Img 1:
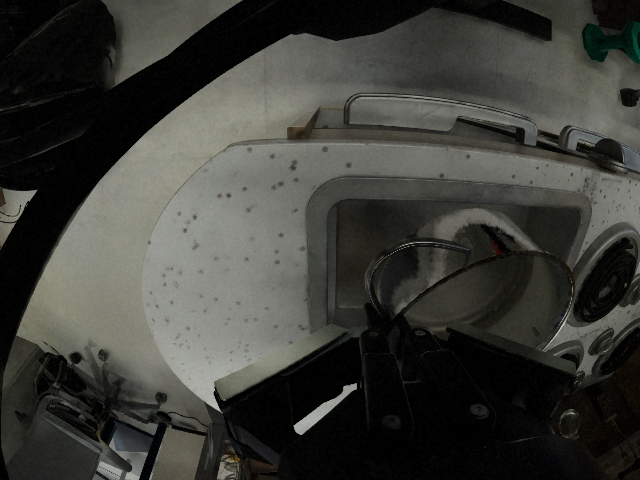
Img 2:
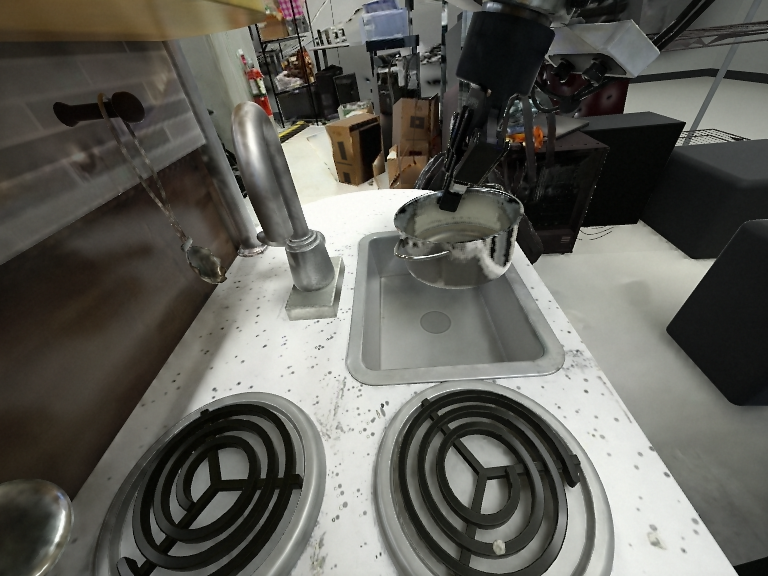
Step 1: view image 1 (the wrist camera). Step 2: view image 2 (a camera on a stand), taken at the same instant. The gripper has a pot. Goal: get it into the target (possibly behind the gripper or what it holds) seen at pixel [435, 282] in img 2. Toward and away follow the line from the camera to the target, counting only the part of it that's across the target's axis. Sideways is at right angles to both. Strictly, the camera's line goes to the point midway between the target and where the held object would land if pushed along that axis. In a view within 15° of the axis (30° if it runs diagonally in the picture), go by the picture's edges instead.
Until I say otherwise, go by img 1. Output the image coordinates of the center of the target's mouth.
(462, 292)
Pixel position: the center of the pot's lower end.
(454, 275)
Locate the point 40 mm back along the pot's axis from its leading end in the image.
(472, 315)
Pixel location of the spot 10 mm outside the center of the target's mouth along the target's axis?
(467, 300)
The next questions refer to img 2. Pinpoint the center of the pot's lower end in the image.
(456, 260)
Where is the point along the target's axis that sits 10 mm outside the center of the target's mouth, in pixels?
(435, 275)
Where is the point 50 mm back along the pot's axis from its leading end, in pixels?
(455, 221)
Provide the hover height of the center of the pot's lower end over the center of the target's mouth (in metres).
0.0129 m
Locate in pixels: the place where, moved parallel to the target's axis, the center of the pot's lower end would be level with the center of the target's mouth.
(456, 269)
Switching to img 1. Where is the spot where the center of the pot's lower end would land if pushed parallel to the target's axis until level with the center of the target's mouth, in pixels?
(448, 266)
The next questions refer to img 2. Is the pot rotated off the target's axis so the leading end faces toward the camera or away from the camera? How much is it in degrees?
Toward, 1°
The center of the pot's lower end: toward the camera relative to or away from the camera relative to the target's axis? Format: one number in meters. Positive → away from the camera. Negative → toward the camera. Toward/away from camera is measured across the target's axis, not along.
0.0246
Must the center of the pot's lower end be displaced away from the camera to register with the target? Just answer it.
No
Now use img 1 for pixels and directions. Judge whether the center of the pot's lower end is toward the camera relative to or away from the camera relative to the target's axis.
Toward
